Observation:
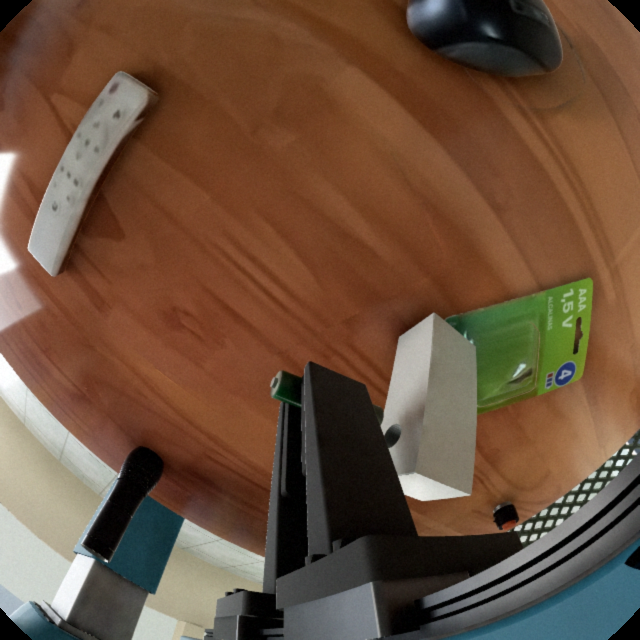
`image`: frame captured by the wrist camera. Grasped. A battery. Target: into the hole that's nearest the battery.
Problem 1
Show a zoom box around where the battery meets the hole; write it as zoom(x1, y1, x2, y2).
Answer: zoom(340, 390, 440, 490)
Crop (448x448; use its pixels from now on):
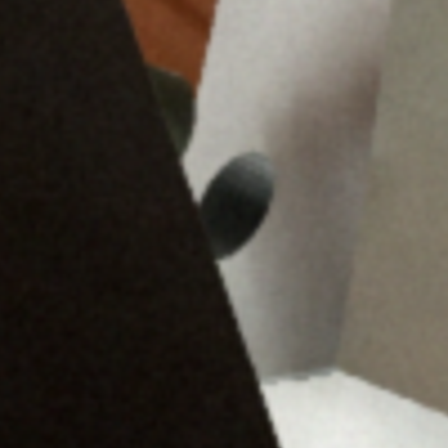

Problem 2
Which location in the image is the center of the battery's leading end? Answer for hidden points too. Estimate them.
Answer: (162, 129)

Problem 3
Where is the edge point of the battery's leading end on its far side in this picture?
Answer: (134, 116)

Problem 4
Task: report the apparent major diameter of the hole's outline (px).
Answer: 121 px

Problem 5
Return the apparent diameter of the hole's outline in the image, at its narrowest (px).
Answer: 66 px

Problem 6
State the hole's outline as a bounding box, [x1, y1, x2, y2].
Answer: [191, 152, 274, 261]

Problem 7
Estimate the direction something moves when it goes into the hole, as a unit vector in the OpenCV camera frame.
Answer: [0.82, 0.54, 0.18]

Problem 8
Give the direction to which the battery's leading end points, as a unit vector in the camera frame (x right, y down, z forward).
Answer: [0.86, 0.41, 0.29]

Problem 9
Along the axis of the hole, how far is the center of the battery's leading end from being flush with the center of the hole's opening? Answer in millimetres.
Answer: 13 mm

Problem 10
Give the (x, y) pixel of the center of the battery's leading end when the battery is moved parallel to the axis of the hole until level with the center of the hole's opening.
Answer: (266, 185)

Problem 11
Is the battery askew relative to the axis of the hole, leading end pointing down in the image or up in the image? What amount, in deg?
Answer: up, 8.9 deg

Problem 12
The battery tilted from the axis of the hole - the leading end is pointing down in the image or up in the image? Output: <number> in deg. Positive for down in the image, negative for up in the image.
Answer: -8.9

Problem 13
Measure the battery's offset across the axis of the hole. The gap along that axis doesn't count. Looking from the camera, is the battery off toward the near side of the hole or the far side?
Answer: Near side

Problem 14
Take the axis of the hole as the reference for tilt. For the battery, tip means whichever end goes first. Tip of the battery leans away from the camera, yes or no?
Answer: Yes

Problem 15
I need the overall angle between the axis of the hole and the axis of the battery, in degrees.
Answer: 10.3 deg
